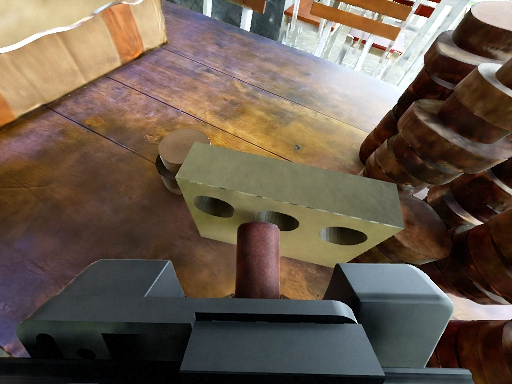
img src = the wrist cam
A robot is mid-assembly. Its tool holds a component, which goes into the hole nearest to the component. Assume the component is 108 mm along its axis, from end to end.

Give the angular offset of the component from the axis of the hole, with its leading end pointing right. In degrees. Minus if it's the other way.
-12
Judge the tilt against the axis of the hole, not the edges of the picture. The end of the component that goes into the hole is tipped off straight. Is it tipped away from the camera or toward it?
toward
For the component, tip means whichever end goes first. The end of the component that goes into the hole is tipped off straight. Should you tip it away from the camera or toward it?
away
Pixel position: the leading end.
(258, 224)
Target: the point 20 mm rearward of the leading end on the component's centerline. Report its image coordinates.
(257, 250)
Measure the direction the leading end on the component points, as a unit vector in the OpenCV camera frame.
[0.02, -0.93, 0.36]
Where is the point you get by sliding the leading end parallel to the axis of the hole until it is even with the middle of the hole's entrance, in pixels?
(259, 218)
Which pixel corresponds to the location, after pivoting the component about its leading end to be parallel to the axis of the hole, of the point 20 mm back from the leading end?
(252, 249)
